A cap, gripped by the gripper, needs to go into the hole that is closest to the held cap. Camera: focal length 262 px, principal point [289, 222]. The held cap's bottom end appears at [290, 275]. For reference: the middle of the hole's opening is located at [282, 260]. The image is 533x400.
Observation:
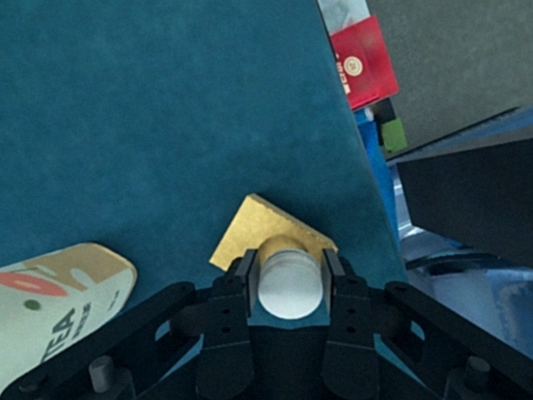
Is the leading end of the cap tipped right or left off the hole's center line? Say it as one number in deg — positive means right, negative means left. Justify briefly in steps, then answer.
Leading end at [290, 275]
10 mm back along its center line: [290, 284]
If it were straight, that would be at [290, 281]
The difference has a component of 0.3 px right
At about 1.72 px/mm, that's 0.3 / 1.72 = 0.2 mm
Its back end leans asin(0.2 / 10) = 1° that way, so its leading end points left
Answer: -1
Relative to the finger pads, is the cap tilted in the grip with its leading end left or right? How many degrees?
0°
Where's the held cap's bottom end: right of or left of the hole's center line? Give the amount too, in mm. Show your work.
Leading end at [290, 275], hole at [282, 260]
Gap along the axis ≈ 35.3 mm
Pushed straight in, it lands at [290, 258]
Its miss has a component of 8.4 px right
Scale that way ≈ 1.33 px/mm
Offset = 8.4 / 1.33 = 6.3 mm
Answer: Right, 6.3 mm
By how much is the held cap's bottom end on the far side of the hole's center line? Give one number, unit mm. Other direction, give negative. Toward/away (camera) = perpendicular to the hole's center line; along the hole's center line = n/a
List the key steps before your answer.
Leading end at [290, 275], hole at [282, 260]
Gap along the axis ≈ 35.3 mm
Pushed straight in, it lands at [290, 258]
Its miss has a component of 2.6 px towards the camera
Scale that way ≈ 1.29 px/mm
Offset = 2.6 / 1.29 = 2.0 mm
Answer: -2.0
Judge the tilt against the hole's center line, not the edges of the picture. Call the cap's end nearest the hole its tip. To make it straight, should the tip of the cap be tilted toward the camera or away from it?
The tip should be tilted 12° away from the camera.
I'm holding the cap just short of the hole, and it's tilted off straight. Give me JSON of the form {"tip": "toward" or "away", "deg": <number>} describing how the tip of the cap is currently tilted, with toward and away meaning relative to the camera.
{"tip": "toward", "deg": 12}
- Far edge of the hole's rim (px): [280, 286]
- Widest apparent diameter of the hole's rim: 55 px
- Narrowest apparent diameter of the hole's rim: 52 px
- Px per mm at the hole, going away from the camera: 1.3
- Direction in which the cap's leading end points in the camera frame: [0.00, -0.36, 0.93]
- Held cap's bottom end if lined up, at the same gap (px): [280, 277]
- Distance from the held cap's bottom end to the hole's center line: 6.7 mm
